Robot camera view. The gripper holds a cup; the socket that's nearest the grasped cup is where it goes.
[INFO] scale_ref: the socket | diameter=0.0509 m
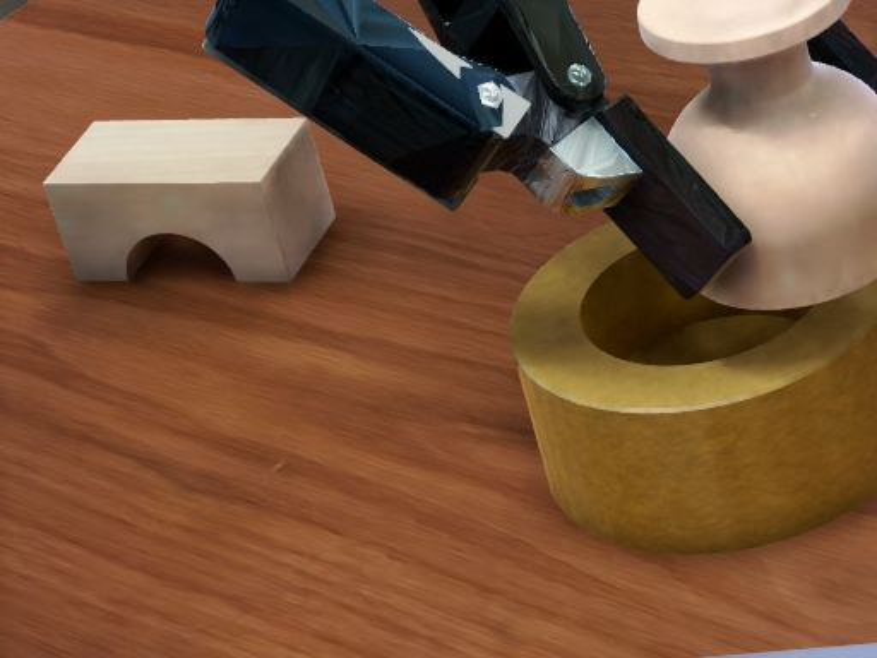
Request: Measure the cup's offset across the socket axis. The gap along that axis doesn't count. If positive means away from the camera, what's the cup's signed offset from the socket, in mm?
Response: -17.8 mm
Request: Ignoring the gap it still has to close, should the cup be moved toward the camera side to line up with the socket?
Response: No
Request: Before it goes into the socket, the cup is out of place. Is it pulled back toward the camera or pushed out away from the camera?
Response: Pulled back
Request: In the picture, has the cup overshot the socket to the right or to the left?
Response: It has overshot to the right.
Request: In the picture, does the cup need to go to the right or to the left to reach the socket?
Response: It needs to go to the left.
